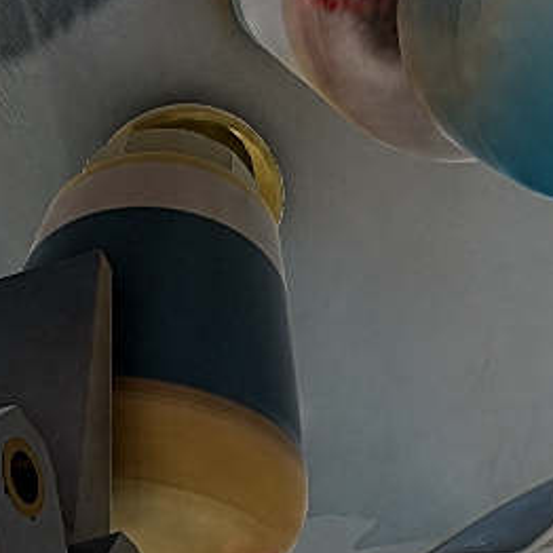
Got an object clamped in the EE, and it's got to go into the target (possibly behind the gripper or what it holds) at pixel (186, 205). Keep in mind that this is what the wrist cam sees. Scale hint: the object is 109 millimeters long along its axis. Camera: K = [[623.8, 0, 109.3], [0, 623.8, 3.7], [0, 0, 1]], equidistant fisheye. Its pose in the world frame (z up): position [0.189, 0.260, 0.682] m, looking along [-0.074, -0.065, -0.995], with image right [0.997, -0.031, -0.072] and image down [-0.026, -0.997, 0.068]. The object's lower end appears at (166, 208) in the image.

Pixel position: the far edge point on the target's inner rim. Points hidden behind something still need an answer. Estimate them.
(192, 283)
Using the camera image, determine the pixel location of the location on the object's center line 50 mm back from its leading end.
(149, 329)
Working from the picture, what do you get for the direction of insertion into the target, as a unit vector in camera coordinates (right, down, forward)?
[0.07, -0.07, 1.00]
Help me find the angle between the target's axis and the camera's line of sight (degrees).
22.5°
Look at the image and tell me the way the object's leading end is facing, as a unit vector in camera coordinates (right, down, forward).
[0.15, -0.26, 0.95]
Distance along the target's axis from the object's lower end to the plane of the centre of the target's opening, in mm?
12.6 mm
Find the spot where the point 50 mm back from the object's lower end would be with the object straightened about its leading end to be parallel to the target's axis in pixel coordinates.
(169, 295)
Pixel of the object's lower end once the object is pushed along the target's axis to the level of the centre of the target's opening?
(165, 192)
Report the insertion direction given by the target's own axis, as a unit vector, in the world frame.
[0.00, 0.00, -1.00]
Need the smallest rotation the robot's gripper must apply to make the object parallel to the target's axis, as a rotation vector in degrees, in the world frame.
[-11, 5, 0]
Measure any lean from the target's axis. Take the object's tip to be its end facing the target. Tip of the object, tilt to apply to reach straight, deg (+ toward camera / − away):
-10.9°
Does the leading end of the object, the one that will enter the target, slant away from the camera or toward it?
toward
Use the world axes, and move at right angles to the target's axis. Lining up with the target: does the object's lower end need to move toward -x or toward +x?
+x
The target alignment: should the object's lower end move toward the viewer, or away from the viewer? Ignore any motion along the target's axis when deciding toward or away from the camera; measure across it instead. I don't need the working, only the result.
away
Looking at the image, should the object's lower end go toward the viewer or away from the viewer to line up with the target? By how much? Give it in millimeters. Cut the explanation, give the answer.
away, 4.9 mm
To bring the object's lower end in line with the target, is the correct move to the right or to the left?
right
